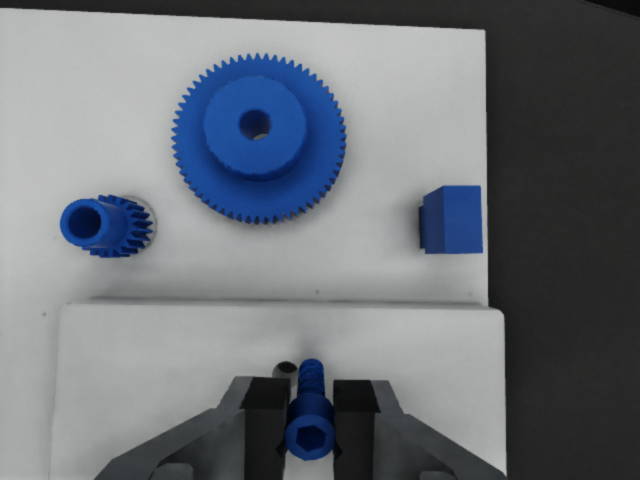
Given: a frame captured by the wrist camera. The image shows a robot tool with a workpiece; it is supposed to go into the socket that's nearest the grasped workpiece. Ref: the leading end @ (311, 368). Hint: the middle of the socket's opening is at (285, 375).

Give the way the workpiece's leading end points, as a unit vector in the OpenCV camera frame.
[-0.02, -0.17, 0.99]
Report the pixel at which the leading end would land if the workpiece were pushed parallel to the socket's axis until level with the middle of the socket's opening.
(311, 366)
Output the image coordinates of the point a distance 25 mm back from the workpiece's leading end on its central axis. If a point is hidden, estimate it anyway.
(310, 427)
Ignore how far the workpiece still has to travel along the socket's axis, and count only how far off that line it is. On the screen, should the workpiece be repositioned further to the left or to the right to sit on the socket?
It should be repositioned further to the left.
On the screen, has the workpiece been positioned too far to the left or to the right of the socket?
It has been positioned too far to the right.
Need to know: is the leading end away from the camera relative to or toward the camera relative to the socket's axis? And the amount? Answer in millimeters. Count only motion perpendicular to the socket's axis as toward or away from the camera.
Toward, 4 mm
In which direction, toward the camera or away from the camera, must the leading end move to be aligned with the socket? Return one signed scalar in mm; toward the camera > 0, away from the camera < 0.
-4
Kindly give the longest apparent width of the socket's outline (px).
28 px
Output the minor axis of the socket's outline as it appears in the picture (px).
27 px
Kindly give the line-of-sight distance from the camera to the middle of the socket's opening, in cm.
11.3 cm
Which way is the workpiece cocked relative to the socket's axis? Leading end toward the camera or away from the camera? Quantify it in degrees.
Toward, 13 deg
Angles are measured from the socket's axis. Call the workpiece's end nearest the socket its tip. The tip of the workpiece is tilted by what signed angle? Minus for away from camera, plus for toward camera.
+13°
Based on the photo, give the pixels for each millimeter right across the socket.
3.0
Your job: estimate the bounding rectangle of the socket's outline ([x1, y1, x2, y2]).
[272, 361, 299, 389]
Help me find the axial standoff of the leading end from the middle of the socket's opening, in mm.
2 mm
